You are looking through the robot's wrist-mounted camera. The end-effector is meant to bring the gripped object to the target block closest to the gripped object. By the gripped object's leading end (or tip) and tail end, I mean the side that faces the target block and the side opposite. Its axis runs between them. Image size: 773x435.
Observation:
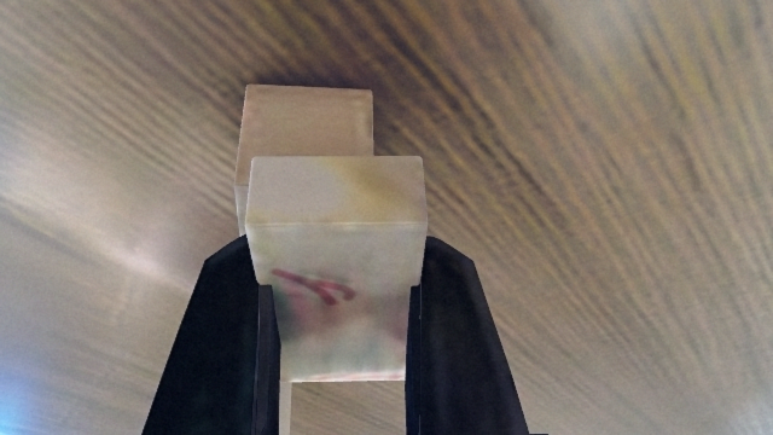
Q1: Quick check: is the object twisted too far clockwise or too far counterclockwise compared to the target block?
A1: counterclockwise

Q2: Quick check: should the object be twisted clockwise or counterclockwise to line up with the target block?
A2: clockwise

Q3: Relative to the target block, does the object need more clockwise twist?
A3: Yes.

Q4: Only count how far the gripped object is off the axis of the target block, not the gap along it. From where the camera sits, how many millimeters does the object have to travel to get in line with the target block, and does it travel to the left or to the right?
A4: 7.8 mm, to the left

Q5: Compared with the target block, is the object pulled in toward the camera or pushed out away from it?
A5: Pulled in
